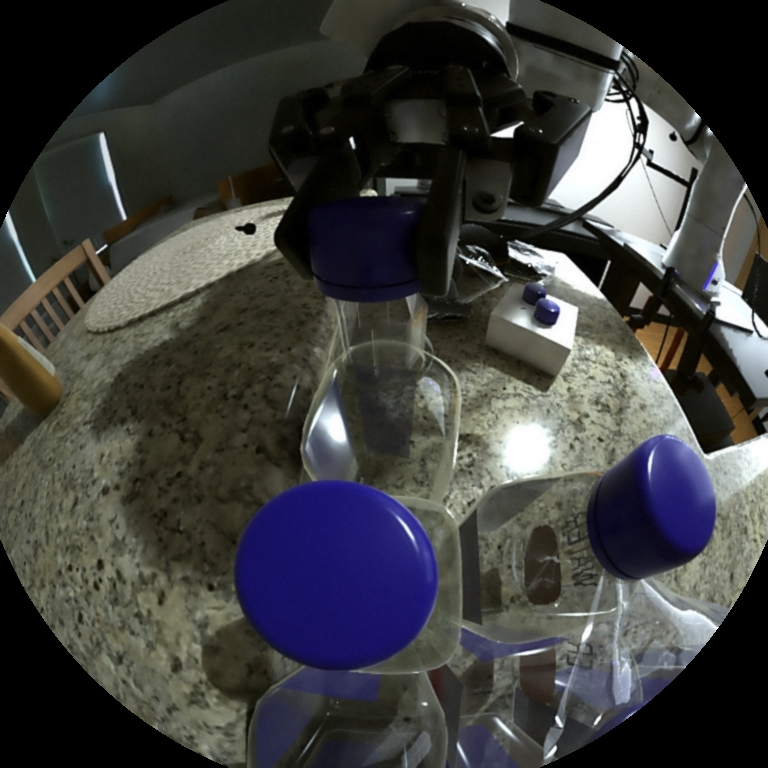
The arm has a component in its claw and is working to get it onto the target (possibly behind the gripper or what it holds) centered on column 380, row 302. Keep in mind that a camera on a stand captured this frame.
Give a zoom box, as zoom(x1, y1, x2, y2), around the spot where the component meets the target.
zoom(280, 180, 470, 370)
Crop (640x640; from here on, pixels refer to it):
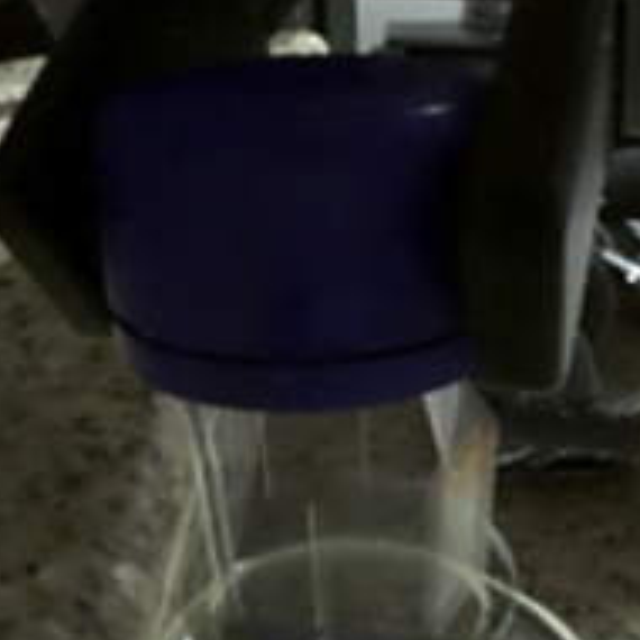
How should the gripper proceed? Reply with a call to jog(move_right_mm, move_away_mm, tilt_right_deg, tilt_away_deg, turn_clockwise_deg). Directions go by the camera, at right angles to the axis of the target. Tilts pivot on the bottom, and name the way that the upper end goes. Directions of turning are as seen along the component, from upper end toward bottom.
jog(1.8, -2.7, -1, -3, 0)
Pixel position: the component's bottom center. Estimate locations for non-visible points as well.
(311, 320)
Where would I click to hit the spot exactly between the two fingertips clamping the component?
(267, 300)
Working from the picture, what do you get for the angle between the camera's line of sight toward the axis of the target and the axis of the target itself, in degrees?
58°
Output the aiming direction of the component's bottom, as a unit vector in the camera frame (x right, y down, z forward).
[0.02, 0.70, 0.71]
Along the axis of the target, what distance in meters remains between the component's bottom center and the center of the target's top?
0.0071 m
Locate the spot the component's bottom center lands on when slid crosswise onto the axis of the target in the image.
(335, 334)
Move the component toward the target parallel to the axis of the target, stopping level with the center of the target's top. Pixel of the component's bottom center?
(316, 396)
